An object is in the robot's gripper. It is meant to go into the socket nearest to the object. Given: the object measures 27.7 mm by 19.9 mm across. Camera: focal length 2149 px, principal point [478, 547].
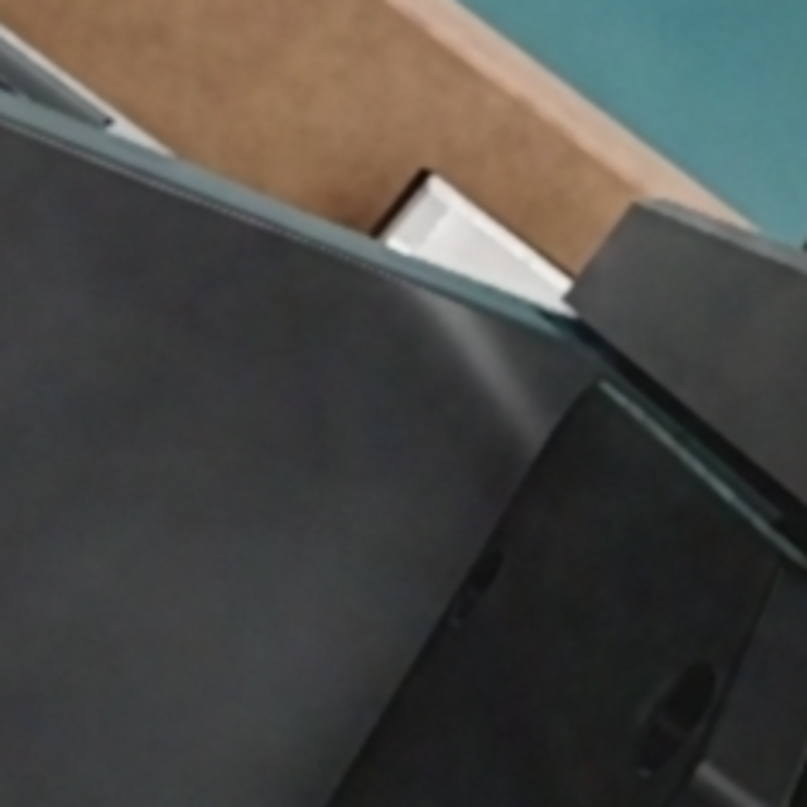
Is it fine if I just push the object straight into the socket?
No. Shift the object 3.0 mm away from the camera. Then push it straight in.

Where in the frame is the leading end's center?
[419, 366]

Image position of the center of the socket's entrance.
[419, 374]

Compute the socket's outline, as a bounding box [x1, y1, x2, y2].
[216, 160, 630, 572]

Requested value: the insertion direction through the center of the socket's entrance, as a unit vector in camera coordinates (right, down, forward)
[0.04, -0.42, 0.91]

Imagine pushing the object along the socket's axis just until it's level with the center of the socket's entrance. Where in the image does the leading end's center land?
[424, 343]

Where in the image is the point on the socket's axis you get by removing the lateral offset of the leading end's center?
[414, 398]
